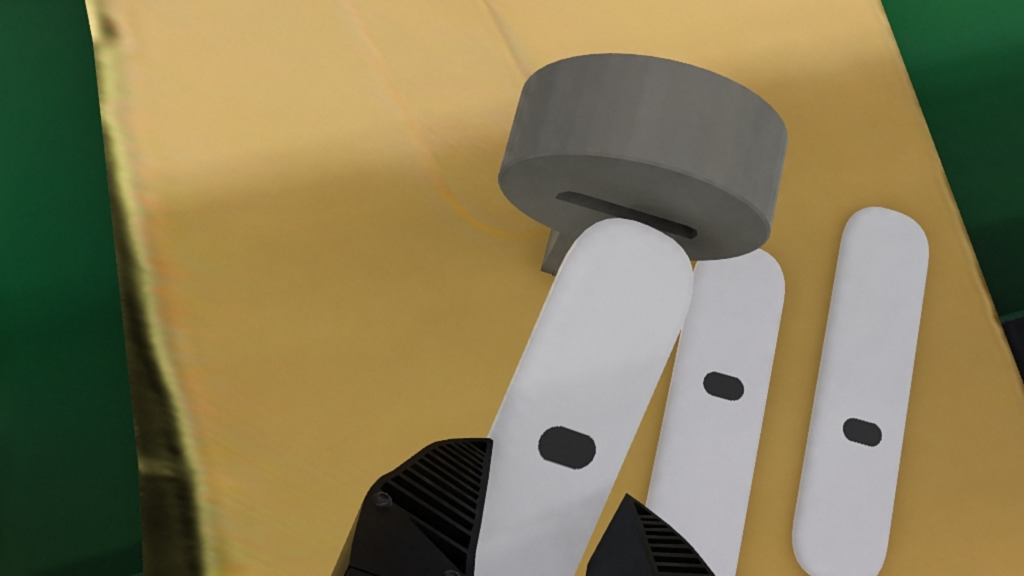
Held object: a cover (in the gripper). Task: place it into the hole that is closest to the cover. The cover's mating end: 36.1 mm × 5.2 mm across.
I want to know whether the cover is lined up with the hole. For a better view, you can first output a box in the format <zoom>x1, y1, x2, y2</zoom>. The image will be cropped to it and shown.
<zoom>410, 6, 980, 576</zoom>
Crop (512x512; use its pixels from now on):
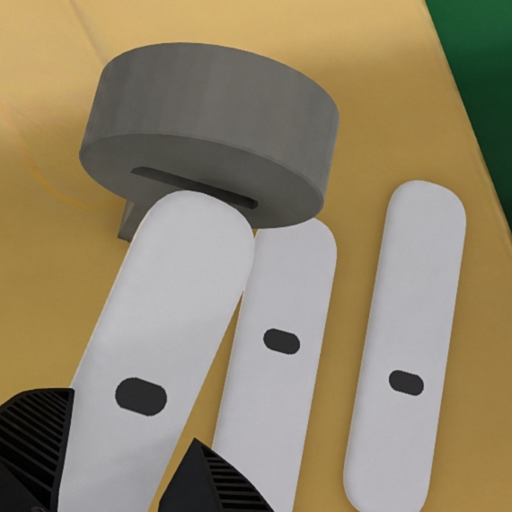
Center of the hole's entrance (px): (196, 187)
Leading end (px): (220, 200)
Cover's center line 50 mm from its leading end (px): (149, 363)
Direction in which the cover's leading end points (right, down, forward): [0.39, -0.92, -0.03]
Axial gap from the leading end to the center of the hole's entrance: 8 mm
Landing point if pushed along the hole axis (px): (225, 174)
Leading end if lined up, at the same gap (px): (191, 210)

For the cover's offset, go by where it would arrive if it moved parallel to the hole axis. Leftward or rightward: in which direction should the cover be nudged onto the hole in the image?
Leftward

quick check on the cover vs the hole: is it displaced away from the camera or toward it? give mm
toward the camera, 15 mm

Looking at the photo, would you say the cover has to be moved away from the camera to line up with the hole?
Yes

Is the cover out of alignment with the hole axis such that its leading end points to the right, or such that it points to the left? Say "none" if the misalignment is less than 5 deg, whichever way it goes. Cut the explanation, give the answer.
Right

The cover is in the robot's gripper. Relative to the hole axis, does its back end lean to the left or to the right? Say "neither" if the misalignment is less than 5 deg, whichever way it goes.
Left

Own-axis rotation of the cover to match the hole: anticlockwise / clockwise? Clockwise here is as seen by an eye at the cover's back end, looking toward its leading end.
Anticlockwise

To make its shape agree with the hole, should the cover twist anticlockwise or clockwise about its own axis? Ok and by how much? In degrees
Anticlockwise, 19 deg

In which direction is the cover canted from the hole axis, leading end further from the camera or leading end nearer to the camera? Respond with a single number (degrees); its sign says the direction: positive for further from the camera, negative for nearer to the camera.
-12

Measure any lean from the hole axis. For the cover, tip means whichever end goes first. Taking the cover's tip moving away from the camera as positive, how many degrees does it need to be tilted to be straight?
12°

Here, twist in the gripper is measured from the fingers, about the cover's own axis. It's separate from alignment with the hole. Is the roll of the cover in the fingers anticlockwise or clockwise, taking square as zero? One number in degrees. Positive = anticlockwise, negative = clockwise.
-17
